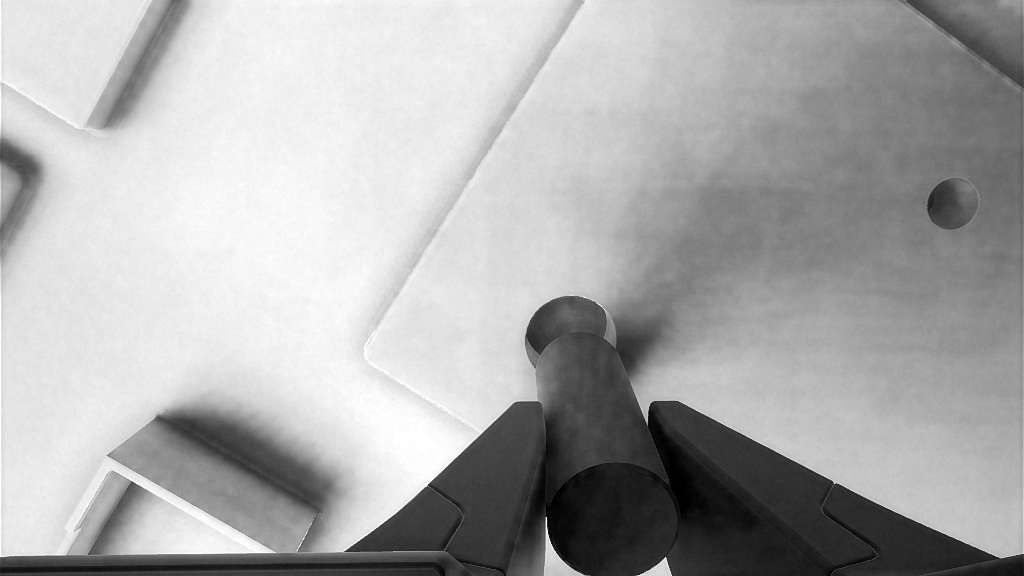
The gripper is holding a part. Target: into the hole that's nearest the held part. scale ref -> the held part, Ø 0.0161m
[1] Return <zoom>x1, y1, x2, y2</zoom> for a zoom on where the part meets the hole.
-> <zoom>360, 206, 730, 576</zoom>
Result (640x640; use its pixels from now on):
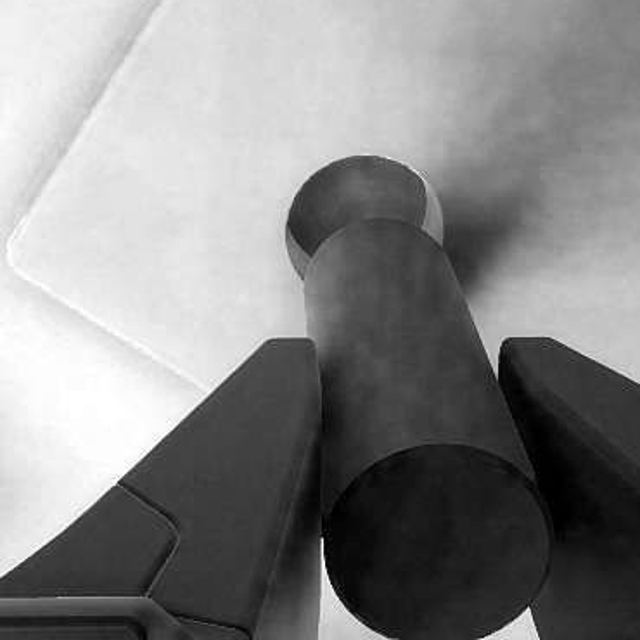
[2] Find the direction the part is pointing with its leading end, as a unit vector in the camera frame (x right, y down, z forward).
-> [0.00, -0.26, 0.97]
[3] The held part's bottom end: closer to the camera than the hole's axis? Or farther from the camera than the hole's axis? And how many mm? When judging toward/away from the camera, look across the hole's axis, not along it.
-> 6 mm farther
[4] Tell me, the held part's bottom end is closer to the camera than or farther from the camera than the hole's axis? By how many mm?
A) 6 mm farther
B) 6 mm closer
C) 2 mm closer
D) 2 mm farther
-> A
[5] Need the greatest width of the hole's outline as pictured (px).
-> 157
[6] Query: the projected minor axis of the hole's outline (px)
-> 150
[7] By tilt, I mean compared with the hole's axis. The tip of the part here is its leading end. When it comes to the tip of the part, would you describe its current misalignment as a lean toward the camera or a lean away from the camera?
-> Toward
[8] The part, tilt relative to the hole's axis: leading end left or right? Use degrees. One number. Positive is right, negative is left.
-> 2
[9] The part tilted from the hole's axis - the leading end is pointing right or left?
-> Right
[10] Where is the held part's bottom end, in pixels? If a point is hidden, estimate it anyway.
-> (378, 288)
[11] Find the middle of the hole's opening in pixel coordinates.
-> (364, 232)
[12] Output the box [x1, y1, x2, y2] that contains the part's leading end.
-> [303, 216, 454, 357]
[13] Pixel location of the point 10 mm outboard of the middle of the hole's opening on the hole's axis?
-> (373, 258)
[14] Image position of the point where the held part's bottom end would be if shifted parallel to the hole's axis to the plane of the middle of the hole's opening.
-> (377, 282)
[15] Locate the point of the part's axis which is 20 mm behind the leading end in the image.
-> (397, 369)
